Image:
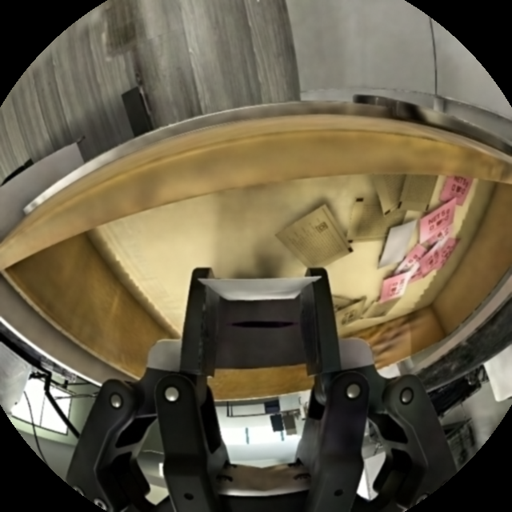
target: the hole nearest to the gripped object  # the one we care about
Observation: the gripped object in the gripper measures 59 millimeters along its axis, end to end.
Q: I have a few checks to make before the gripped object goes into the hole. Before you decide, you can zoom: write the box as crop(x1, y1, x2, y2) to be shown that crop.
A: crop(160, 200, 340, 380)
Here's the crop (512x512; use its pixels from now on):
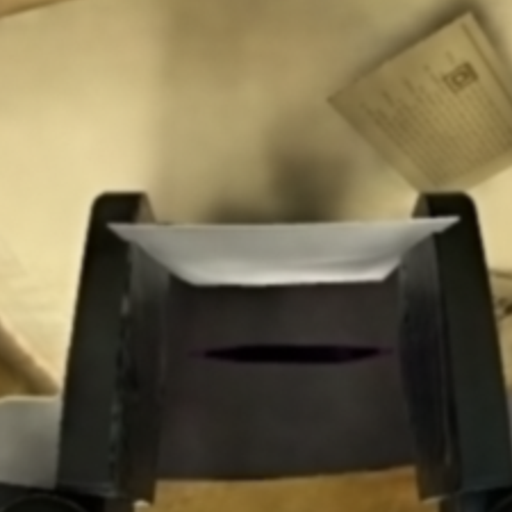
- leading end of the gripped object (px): (289,282)
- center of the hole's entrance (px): (295,354)
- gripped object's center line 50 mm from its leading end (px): (279,240)
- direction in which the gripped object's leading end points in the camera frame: [0.05, 0.31, 0.95]
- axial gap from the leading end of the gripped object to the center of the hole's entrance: 10.0 mm
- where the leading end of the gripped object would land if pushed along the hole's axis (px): (278,294)
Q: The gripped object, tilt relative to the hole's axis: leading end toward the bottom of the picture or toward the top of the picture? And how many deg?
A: up, 9°
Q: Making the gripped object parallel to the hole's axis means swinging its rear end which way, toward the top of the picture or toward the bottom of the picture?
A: up
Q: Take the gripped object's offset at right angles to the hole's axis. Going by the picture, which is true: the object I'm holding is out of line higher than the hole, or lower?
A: higher
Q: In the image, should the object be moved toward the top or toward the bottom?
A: Bottom
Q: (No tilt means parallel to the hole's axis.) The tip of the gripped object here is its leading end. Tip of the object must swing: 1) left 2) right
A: 1
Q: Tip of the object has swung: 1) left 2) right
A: 2
